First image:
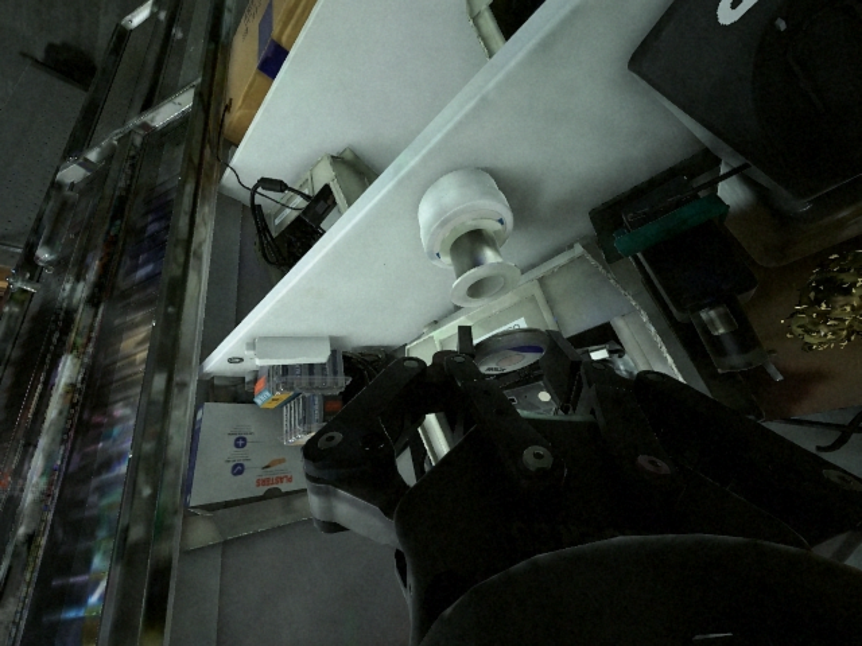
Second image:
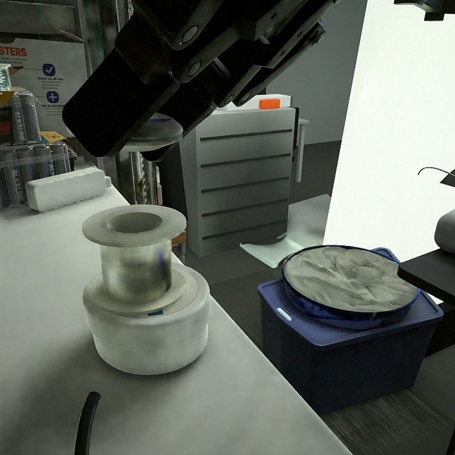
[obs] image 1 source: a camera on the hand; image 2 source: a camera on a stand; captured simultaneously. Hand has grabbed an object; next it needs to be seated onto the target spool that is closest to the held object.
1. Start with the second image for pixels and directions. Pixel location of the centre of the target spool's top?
(134, 221)

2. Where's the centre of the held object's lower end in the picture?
(126, 143)

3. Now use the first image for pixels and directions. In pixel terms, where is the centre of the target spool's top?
(485, 288)

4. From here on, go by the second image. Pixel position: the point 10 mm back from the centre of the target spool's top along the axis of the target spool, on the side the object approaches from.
(132, 199)

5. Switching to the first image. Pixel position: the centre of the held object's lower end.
(503, 341)

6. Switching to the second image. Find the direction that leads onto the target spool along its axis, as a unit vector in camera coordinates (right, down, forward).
[-0.01, 0.91, 0.40]

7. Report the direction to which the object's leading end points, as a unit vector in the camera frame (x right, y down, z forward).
[-0.10, 0.92, 0.39]

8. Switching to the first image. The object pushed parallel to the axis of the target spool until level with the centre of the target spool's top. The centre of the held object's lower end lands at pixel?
(485, 288)

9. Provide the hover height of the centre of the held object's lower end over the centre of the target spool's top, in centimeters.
3.38

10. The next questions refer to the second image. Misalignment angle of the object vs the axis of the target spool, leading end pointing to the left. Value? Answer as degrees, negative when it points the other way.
5

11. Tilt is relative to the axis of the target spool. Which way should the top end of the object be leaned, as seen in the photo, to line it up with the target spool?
Left

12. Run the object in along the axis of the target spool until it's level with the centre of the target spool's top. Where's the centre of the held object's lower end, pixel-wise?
(134, 221)

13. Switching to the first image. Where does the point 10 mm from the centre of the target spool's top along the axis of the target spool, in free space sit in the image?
(490, 302)
